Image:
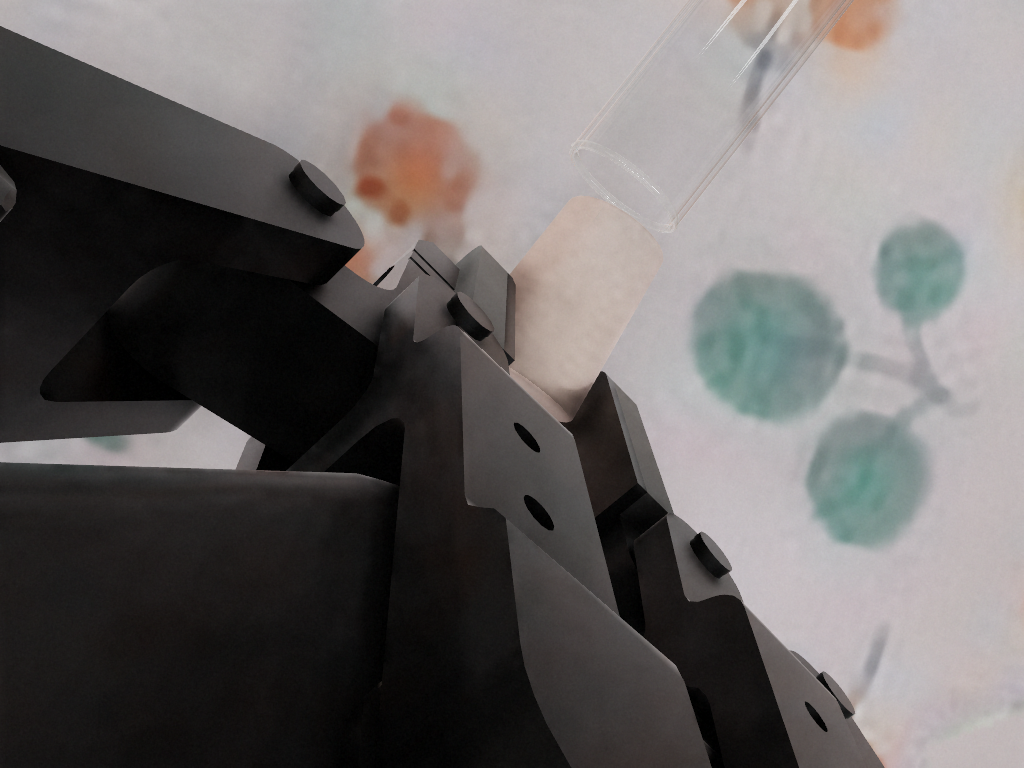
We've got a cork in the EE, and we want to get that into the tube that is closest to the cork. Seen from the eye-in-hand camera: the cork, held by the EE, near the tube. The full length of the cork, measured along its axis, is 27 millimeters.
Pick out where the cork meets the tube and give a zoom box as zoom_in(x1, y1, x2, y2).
zoom_in(430, 80, 820, 470)
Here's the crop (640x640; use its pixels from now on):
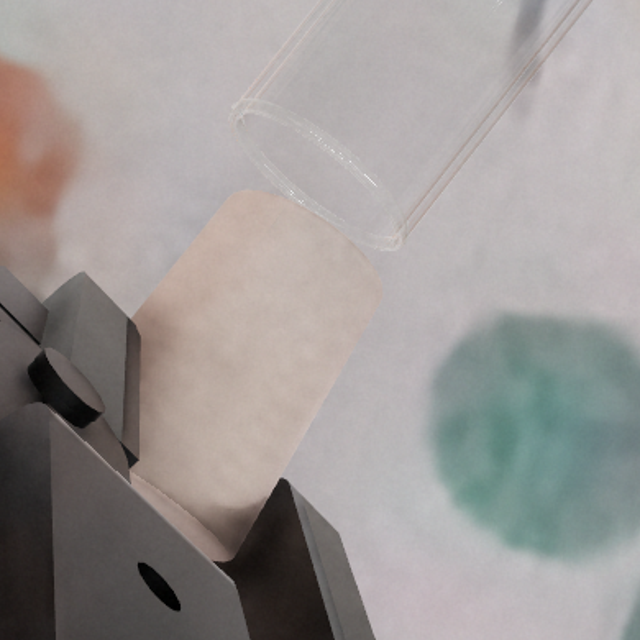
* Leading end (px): (307, 246)
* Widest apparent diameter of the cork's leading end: 186 px
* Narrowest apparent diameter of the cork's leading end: 66 px
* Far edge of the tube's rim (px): (298, 202)
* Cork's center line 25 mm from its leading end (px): (146, 480)
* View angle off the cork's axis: 69.6 degrees
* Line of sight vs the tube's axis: 73.7 degrees
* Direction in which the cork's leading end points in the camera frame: [0.56, -0.81, 0.16]
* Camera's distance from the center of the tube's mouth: 14.5 cm
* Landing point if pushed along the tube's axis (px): (349, 191)
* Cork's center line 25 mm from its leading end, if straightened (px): (128, 472)

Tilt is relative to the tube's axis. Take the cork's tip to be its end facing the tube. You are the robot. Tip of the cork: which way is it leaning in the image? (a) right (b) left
b

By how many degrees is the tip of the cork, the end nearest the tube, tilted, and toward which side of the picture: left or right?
3.6° to the left

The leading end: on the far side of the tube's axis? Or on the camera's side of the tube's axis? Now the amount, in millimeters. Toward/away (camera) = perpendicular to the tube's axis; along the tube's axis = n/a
Camera's side, 4 mm

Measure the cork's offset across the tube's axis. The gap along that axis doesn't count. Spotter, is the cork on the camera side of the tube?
Yes

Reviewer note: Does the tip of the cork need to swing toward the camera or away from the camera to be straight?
The tip needs to swing 6.0° toward the camera.

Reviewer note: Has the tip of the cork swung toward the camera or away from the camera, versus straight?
The tip has swung 6.0° away from the camera.
